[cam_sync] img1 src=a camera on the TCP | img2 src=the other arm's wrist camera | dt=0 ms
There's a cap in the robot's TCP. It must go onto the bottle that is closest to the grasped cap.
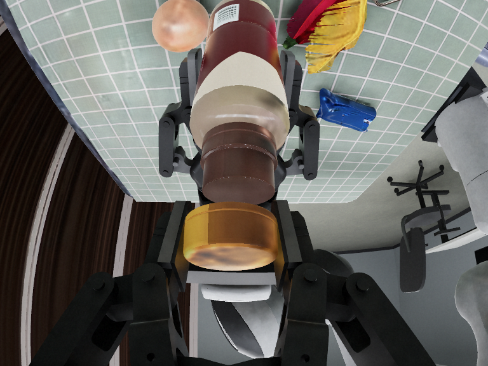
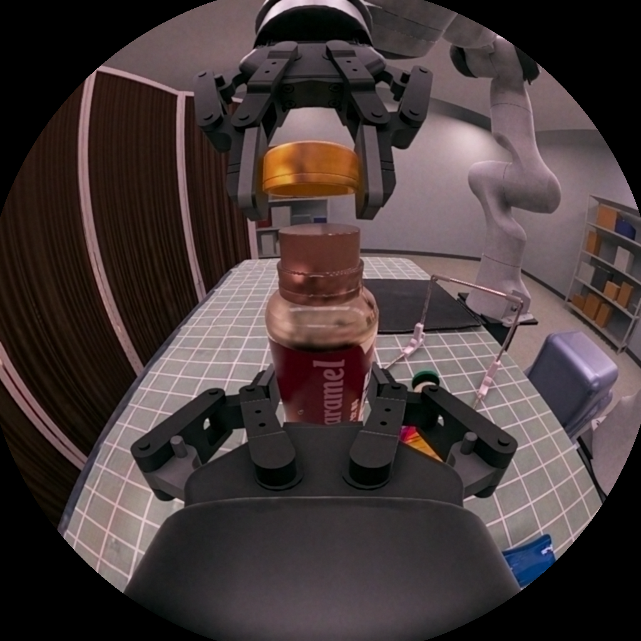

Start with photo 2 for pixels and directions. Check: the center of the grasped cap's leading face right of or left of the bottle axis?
Left
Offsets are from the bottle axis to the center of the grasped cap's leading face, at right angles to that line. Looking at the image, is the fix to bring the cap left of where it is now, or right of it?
The fix is to bring it right.
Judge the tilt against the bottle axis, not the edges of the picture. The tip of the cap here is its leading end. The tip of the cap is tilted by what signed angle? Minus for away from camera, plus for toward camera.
+8°
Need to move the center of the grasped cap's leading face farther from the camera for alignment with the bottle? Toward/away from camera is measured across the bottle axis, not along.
No
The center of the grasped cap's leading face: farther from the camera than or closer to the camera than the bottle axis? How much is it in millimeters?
3.0 mm farther
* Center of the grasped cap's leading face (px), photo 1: (230, 223)
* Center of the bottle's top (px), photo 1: (238, 193)
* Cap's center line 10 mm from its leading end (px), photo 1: (230, 245)
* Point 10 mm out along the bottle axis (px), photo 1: (238, 213)
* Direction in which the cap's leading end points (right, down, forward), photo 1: [-0.02, -0.83, 0.56]
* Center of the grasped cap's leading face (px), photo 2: (310, 191)
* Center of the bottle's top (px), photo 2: (319, 227)
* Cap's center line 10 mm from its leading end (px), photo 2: (310, 169)
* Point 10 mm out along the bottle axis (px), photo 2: (318, 204)
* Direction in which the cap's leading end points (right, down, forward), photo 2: [0.00, 0.92, 0.39]
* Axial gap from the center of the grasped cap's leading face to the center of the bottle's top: 15.7 mm
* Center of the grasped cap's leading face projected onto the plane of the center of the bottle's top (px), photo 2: (311, 226)
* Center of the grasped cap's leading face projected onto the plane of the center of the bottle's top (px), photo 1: (231, 191)
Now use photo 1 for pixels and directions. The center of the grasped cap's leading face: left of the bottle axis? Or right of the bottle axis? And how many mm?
3.3 mm left
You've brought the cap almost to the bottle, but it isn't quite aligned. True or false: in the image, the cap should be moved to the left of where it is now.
False
